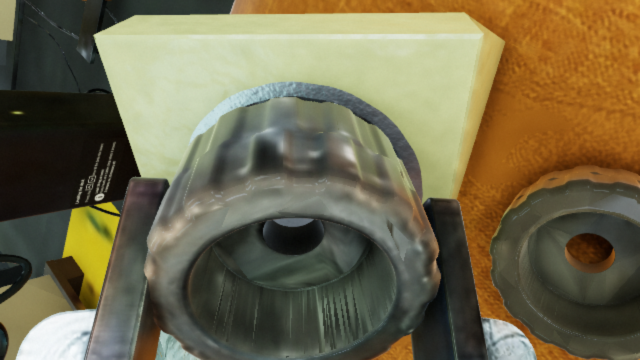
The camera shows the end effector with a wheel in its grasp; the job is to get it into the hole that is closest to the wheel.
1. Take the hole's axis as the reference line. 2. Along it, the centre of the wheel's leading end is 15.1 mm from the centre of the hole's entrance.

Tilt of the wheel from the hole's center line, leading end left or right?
left
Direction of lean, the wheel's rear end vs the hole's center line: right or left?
right
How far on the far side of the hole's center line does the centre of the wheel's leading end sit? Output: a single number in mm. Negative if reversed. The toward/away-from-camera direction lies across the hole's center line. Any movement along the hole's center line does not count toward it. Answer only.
-8.3
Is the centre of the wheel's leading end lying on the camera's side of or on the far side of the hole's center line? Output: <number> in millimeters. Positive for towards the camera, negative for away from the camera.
8.3
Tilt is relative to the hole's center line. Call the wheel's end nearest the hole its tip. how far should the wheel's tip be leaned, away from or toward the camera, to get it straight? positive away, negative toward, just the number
-3°
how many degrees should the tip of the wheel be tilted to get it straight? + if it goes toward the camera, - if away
+3°
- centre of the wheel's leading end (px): (293, 205)
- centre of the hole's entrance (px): (300, 196)
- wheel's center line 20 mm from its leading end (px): (293, 260)
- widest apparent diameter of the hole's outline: 213 px
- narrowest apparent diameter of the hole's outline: 170 px
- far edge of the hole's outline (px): (283, 266)
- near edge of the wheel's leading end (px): (317, 98)
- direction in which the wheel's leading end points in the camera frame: [-0.06, -0.56, 0.83]
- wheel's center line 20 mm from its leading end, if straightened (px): (279, 261)
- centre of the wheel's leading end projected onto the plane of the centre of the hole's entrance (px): (301, 173)
